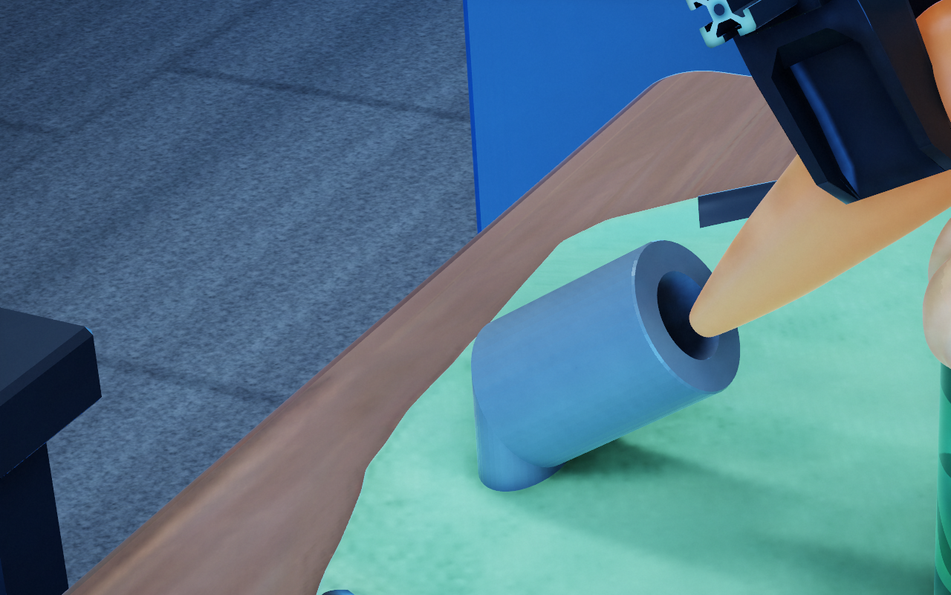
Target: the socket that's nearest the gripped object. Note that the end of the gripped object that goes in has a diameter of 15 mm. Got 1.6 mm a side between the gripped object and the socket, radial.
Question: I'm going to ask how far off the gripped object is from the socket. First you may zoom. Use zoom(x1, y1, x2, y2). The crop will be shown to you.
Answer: zoom(561, 50, 951, 440)
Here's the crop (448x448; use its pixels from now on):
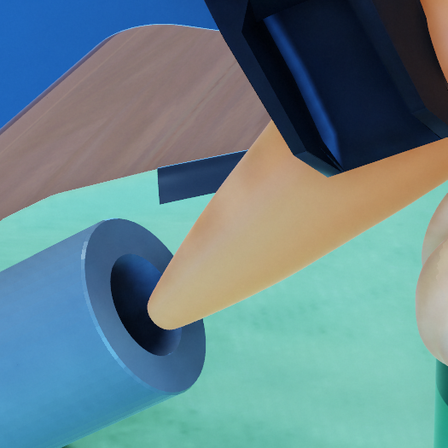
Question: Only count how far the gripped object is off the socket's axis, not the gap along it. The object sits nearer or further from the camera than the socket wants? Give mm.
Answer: Nearer, 2 mm.
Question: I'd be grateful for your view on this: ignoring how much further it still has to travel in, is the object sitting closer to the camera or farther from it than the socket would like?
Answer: closer
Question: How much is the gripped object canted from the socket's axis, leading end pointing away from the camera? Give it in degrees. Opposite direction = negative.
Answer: 1
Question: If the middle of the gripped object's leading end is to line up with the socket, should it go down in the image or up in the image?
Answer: Up
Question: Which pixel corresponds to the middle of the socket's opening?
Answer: [146, 304]
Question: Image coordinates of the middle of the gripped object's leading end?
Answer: [157, 318]
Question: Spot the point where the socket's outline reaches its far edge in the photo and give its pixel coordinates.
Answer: [172, 292]
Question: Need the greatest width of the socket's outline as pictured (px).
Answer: 110
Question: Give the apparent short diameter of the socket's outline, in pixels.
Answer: 59
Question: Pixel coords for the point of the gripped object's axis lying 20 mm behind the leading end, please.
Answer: [236, 250]
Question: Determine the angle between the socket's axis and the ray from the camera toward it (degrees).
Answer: 58
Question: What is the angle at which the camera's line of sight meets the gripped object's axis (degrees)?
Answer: 57
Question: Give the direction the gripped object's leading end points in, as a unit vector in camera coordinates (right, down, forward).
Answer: [-0.59, 0.55, 0.59]
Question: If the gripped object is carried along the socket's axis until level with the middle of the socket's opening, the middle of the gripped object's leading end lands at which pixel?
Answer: [148, 322]
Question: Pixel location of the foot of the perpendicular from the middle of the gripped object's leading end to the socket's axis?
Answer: [155, 300]
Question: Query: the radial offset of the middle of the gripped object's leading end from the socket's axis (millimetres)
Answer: 3
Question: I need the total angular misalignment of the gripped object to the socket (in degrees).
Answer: 13
